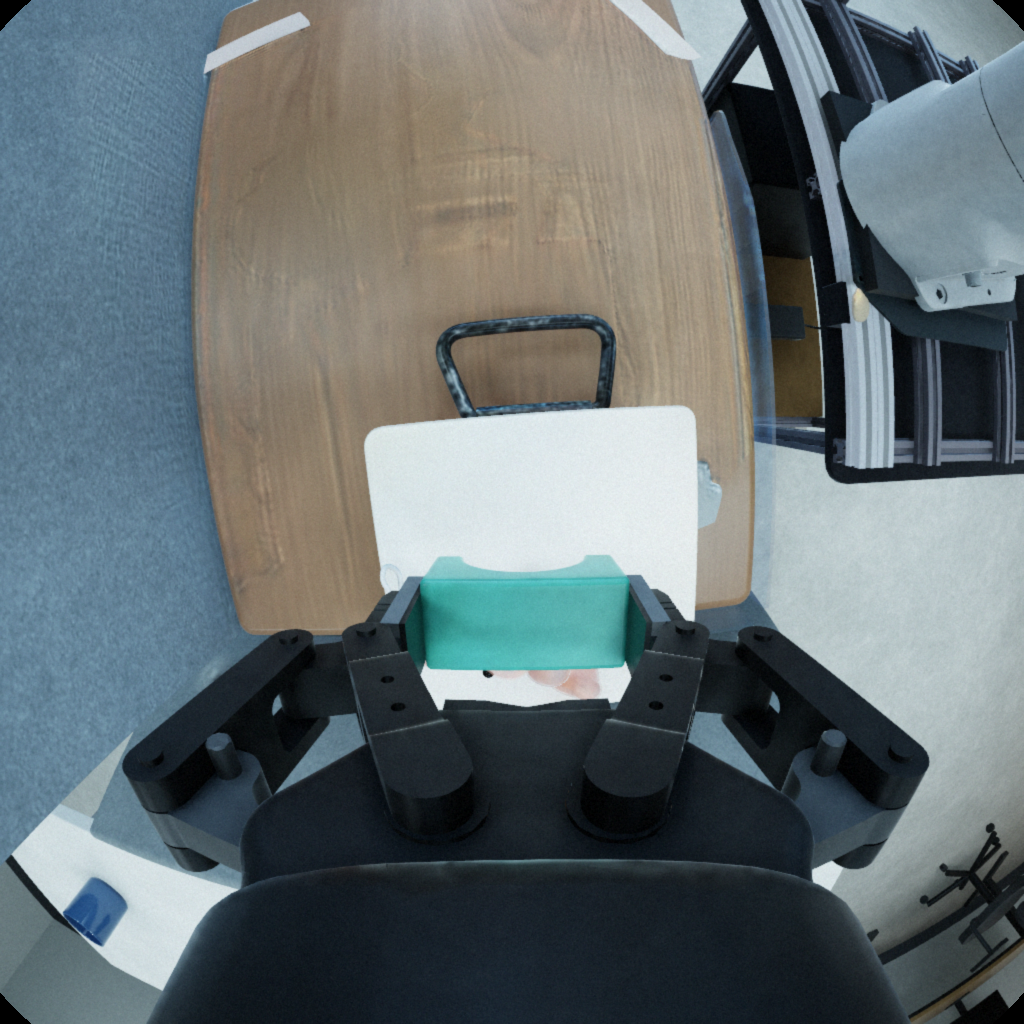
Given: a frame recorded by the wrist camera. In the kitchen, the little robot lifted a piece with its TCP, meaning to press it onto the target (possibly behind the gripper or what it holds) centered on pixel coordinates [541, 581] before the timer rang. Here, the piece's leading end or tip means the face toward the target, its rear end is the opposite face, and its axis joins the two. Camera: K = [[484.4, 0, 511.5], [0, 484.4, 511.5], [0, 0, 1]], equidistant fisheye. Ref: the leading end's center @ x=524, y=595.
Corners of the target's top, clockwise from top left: x=361, y=430, x=695, y=404, x=689, y=699, x=409, y=720
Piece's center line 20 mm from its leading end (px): x=525, y=616
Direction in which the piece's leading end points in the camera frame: [0.01, -0.15, 0.99]
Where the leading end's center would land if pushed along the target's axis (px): x=523, y=551

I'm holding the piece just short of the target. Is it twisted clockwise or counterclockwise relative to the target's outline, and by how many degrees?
Clockwise, 4 degrees.

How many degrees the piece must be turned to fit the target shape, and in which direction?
4° counterclockwise

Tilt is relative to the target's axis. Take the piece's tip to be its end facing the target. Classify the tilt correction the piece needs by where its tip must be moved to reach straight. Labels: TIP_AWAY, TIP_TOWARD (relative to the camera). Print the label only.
TIP_TOWARD

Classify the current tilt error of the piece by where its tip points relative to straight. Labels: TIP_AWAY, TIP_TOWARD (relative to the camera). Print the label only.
TIP_AWAY

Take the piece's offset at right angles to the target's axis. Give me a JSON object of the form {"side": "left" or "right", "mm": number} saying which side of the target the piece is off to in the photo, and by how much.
{"side": "left", "mm": 7}

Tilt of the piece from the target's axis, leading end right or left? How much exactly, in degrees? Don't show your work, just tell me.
0 degrees

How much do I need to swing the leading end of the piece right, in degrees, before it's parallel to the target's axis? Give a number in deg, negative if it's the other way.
0

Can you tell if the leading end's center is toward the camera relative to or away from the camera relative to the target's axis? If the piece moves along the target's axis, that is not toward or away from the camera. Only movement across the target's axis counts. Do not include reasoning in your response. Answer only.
Toward

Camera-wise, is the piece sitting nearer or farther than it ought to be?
nearer
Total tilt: 3 degrees
